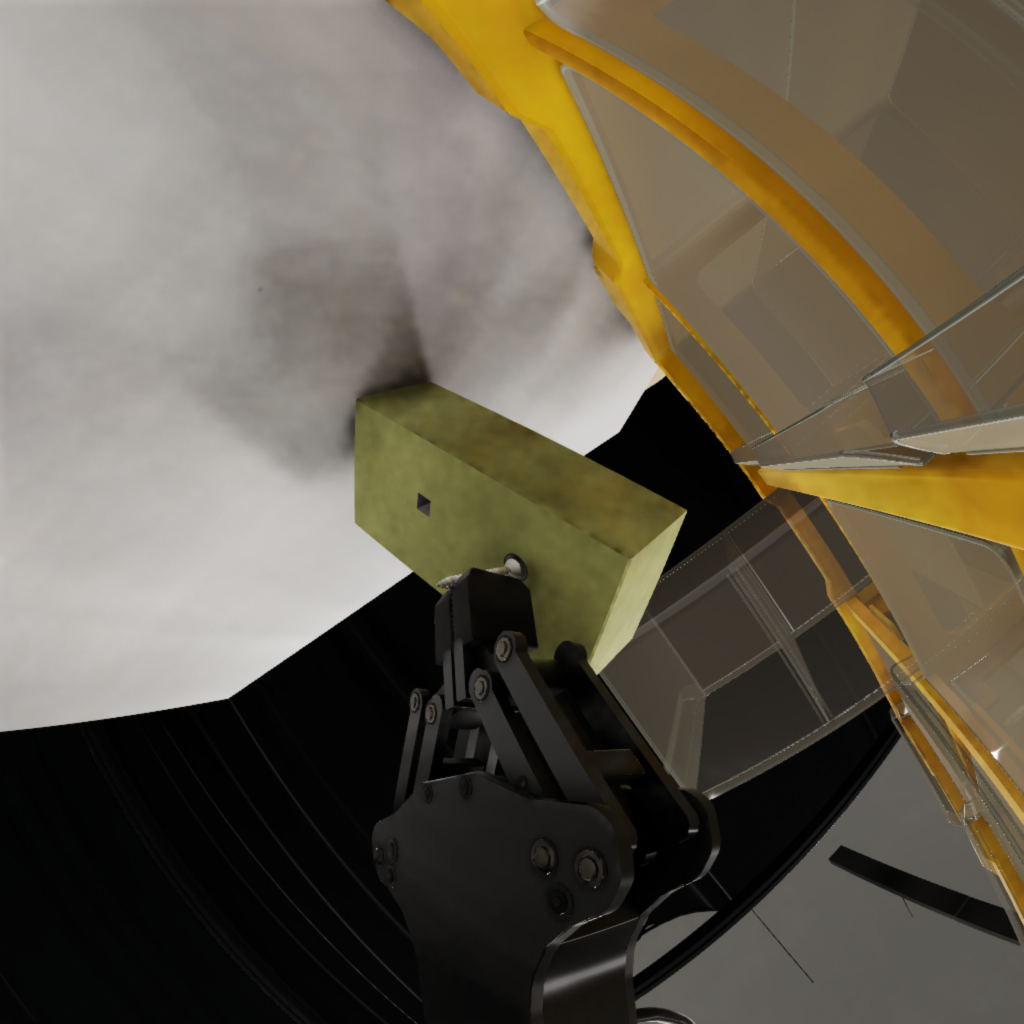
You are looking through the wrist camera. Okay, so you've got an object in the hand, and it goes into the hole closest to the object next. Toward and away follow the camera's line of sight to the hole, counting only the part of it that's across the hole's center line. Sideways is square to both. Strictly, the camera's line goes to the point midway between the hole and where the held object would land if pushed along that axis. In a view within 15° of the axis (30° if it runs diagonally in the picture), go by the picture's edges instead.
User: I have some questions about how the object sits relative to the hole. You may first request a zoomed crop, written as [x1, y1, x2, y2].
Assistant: [420, 510, 570, 660]
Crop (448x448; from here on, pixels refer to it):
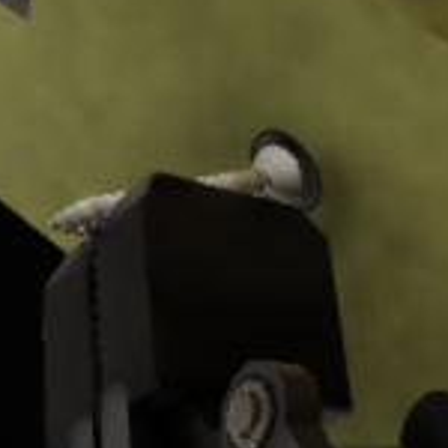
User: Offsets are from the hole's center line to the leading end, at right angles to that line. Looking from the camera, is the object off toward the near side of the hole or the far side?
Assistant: Near side
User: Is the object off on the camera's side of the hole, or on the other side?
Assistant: the camera's side
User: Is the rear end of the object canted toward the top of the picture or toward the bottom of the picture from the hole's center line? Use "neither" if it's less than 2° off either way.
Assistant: up
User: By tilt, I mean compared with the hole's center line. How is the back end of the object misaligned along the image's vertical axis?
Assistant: Tilted up
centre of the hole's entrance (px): (285, 172)
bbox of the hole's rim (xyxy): [252, 132, 318, 211]
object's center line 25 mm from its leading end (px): (53, 224)
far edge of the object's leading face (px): (258, 194)
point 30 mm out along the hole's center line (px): (46, 319)
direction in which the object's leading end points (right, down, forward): [0.72, -0.06, 0.69]
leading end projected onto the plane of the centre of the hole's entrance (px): (302, 167)
